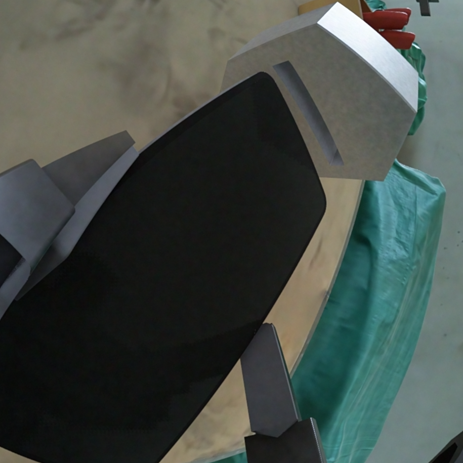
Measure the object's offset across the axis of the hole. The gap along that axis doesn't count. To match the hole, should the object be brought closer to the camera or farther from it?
Farther

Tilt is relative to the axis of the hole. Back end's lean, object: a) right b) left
b

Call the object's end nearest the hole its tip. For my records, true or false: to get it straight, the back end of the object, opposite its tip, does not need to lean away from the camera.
False

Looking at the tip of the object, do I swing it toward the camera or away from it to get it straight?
Toward
